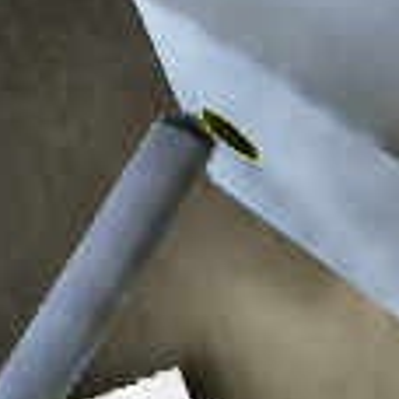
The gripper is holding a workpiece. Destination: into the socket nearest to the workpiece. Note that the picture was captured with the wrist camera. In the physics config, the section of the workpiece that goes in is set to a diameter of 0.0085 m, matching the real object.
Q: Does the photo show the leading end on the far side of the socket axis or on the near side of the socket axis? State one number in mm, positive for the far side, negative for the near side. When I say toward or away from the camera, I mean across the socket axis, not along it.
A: 0
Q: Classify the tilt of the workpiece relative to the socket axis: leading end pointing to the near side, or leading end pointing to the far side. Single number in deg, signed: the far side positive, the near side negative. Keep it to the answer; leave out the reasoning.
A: 5
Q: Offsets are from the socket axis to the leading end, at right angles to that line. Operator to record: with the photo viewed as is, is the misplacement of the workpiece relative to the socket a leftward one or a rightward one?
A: Leftward
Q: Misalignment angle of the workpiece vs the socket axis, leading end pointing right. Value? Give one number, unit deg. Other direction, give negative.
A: -11
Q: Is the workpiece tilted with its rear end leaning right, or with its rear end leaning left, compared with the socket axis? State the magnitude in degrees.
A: 11 deg right
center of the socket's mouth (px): (229, 134)
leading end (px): (197, 117)
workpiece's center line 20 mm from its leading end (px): (114, 252)
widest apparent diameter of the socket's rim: 75 px
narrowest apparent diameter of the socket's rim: 19 px
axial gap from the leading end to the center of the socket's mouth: 1 mm
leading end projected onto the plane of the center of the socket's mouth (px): (203, 111)
